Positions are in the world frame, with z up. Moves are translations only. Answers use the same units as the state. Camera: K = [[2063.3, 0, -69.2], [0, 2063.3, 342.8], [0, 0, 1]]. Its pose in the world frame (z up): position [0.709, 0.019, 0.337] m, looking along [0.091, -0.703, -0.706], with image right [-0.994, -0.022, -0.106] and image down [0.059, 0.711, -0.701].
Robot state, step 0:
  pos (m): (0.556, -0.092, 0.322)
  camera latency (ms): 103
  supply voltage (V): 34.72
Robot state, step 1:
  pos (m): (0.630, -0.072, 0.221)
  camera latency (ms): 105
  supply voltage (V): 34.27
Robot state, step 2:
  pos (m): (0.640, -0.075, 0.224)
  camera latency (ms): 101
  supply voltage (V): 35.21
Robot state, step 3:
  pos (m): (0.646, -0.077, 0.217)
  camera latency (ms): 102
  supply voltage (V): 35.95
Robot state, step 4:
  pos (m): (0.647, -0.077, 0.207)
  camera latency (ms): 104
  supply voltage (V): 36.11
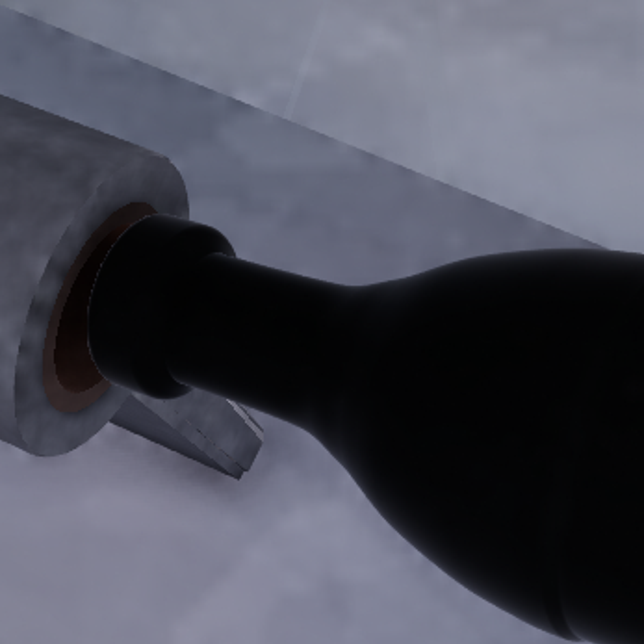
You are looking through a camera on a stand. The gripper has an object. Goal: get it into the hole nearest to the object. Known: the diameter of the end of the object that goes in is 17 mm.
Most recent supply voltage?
36.11 V
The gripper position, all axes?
(0.647, -0.077, 0.207)
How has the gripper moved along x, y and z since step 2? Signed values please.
(0.007, -0.002, -0.017)
